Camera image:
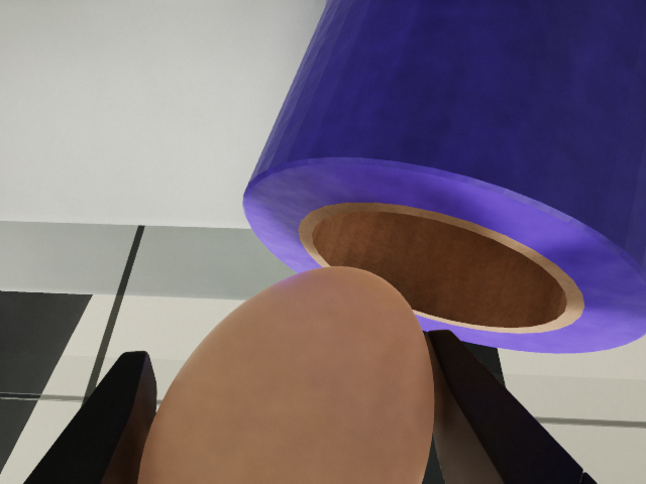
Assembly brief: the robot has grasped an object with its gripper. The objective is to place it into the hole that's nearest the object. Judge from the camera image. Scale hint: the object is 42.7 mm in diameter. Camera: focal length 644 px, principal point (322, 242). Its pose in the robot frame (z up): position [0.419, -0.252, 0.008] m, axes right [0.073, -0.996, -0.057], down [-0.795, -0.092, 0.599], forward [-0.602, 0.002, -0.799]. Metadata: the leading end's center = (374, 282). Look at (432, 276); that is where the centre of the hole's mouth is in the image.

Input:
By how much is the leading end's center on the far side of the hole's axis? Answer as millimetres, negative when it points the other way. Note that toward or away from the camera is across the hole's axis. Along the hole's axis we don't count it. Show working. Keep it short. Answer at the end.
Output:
Leading end at (374, 282), hole at (432, 276)
Gap along the axis ≈ 3.8 mm
Pushed straight in, it lands at (380, 263)
Its miss has a component of 3.9 px away from the camera
Scale that way ≈ 1.9 px/mm
Offset = 3.9 / 1.9 = 2.1 mm
=> 2.1

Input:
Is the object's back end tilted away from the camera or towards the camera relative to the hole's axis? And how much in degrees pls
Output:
towards, 8°

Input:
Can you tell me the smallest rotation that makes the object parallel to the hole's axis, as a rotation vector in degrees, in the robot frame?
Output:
[6, -7, 6]

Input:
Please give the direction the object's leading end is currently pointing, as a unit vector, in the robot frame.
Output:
[0.38, -0.38, -0.85]

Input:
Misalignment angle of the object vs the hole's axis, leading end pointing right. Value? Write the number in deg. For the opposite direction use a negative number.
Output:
8

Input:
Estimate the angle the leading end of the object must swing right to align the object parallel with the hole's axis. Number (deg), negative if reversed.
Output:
-8

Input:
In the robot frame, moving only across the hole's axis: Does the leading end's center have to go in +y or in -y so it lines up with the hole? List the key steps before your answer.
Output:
Move right ≈ 9.8 mm, along [-0.09, -0.97, 0.23]
Move away from the camera ≈ -2.1 mm, along [-0.85, -0.05, -0.52]
y: 9.8 × -0.97 + -2.1 × -0.05 = -9.4 mm
=> -y
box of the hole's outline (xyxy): [312, 211, 566, 327]
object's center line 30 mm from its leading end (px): (297, 428)
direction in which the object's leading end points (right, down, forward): [0.45, -0.77, 0.45]
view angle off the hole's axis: 69°
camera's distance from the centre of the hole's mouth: 11.8 cm
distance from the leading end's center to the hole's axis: 10.0 mm
